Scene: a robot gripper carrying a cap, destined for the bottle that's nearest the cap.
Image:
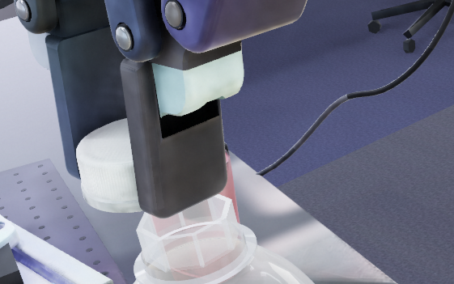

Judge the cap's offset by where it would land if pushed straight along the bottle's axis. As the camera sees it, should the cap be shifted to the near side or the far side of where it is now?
the near side
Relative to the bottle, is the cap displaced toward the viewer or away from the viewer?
Away from the viewer
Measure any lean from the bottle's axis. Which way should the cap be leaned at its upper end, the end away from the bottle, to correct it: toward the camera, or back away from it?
Back away from it
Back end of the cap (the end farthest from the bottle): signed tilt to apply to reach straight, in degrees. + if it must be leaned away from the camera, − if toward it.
4°
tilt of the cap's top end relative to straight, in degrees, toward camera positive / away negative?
+4°
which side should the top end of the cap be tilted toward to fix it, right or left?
left
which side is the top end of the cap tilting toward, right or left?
right
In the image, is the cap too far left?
Yes
